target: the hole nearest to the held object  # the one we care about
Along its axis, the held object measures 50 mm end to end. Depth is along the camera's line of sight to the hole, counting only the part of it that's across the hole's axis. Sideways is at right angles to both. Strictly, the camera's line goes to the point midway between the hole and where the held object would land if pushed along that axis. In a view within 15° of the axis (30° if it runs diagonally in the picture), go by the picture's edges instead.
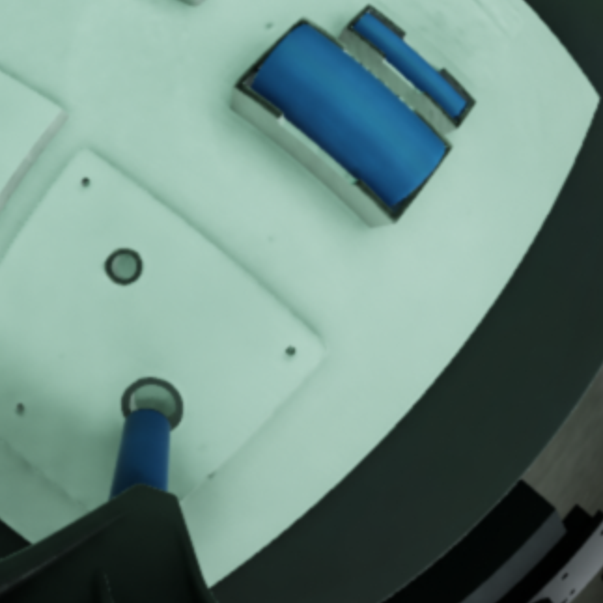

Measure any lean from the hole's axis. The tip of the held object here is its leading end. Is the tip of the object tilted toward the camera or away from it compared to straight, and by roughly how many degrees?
Toward the camera, 11.6°
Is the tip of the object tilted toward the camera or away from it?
toward
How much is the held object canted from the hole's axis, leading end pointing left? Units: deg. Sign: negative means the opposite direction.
9.3
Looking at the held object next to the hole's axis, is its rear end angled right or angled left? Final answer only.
right
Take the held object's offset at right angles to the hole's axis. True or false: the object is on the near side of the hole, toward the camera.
False
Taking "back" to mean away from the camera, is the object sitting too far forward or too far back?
too far back
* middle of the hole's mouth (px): (152, 407)
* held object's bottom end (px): (147, 426)
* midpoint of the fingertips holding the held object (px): (135, 509)
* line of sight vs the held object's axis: 38.3°
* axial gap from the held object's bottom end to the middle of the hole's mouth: 8.0 mm
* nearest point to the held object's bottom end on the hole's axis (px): (148, 415)
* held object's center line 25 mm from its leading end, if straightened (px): (132, 461)
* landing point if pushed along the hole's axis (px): (150, 417)
